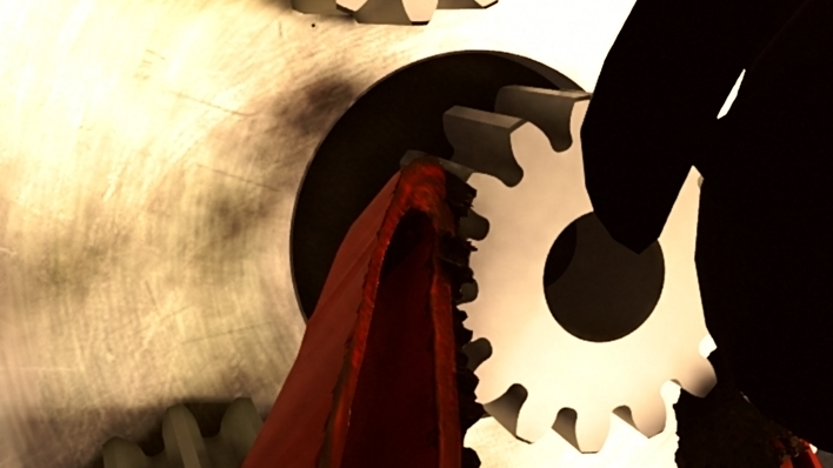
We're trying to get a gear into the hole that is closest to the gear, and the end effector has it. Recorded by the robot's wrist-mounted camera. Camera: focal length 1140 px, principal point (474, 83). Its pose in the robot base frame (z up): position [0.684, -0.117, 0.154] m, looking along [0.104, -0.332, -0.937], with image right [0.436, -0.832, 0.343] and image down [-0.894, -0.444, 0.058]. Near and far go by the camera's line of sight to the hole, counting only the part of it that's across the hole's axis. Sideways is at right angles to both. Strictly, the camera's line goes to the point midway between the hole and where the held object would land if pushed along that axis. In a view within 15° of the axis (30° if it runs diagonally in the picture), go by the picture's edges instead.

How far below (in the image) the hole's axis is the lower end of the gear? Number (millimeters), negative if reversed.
-2.8
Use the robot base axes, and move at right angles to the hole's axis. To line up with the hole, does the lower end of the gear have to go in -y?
No
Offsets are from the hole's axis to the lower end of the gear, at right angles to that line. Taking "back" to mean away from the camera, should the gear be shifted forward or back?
forward
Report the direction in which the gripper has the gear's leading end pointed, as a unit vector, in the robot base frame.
[0.00, -0.02, -1.00]
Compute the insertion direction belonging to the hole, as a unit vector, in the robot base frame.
[0.00, 0.00, -1.00]
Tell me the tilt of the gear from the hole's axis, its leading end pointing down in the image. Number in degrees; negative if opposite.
0
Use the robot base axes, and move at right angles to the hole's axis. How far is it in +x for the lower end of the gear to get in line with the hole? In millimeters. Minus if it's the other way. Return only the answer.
-2.7
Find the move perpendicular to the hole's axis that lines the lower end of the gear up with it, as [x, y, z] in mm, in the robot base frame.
[-2.7, 5.9, 0.0]
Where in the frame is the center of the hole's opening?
(475, 236)
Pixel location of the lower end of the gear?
(525, 238)
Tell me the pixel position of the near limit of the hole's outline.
(314, 155)
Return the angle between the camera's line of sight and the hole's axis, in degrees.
23°
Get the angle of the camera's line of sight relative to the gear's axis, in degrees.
24°
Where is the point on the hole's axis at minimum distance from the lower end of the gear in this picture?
(480, 239)
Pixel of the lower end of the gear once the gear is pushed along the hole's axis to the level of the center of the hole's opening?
(519, 235)
